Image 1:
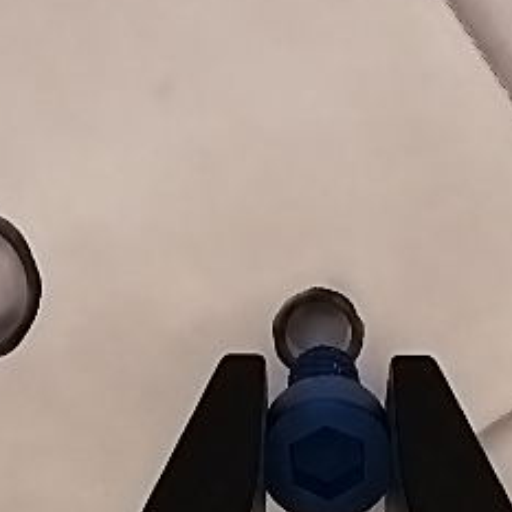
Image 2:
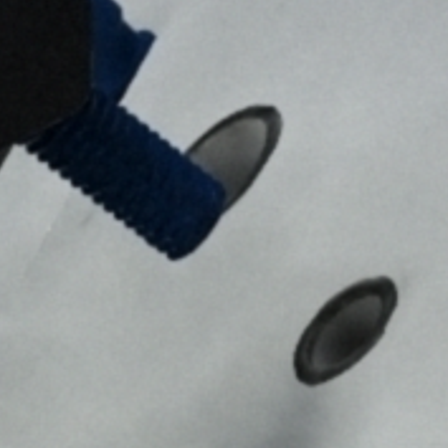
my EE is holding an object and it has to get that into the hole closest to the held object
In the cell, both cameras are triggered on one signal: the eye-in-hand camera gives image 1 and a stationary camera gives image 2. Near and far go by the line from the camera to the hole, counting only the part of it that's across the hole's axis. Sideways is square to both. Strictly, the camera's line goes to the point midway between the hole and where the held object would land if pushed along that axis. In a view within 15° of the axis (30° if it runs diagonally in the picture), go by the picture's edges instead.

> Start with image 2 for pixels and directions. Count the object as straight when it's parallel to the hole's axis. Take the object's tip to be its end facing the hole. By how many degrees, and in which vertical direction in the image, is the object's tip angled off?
5° up

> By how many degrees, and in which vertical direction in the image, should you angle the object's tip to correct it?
5° down

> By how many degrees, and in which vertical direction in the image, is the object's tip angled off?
5° up

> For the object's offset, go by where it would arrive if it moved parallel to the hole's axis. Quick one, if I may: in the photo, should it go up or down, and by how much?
Up, 2.1 mm
